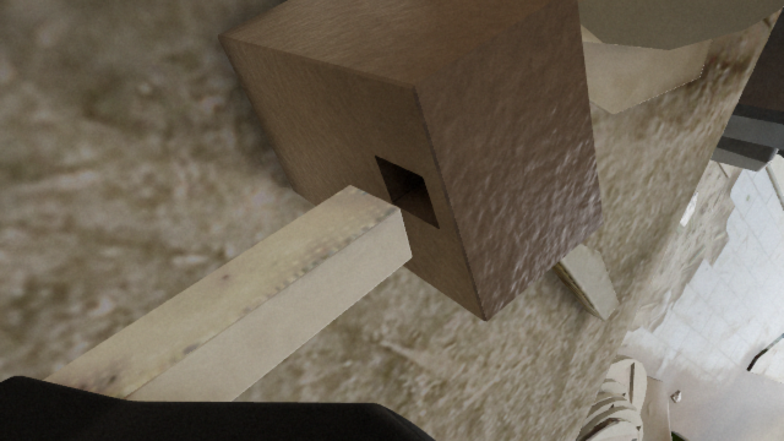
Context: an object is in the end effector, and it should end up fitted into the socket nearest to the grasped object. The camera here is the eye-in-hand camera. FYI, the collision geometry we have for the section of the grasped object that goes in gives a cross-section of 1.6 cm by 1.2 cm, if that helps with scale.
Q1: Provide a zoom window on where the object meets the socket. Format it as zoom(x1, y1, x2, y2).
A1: zoom(130, 10, 530, 410)
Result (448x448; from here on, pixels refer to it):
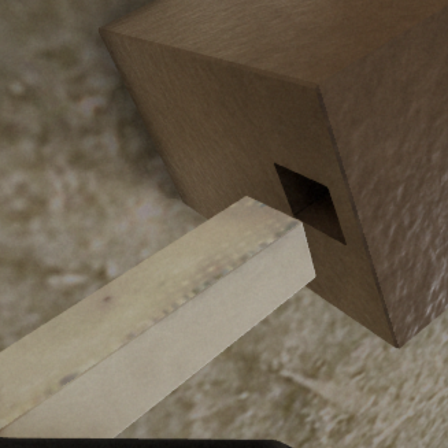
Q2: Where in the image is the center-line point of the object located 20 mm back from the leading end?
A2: (186, 300)
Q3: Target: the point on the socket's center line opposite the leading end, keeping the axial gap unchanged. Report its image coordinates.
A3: (270, 229)
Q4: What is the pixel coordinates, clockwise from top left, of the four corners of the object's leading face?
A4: (246, 194), (303, 220), (320, 274), (264, 244)
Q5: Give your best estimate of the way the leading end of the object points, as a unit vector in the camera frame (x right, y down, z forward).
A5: [0.75, -0.53, 0.40]
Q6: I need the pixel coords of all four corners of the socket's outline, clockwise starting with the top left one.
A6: (273, 161), (327, 186), (347, 246), (293, 216)
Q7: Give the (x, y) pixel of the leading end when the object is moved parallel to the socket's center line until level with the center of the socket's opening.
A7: (321, 206)
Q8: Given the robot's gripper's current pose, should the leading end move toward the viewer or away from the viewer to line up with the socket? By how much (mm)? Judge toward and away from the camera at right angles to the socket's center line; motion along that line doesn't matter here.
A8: away, 4 mm
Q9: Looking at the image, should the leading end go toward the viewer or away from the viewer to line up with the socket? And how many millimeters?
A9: away, 4 mm
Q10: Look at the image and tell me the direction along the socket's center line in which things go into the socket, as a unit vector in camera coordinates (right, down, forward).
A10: [0.77, -0.54, 0.33]
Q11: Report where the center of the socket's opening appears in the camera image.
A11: (309, 203)
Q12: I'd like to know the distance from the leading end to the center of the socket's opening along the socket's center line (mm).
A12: 9 mm
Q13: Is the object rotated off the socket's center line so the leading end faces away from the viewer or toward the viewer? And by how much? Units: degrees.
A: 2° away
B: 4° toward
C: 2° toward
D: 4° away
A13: D
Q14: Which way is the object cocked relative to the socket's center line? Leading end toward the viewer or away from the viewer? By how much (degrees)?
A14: away, 4°
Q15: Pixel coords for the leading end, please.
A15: (282, 233)
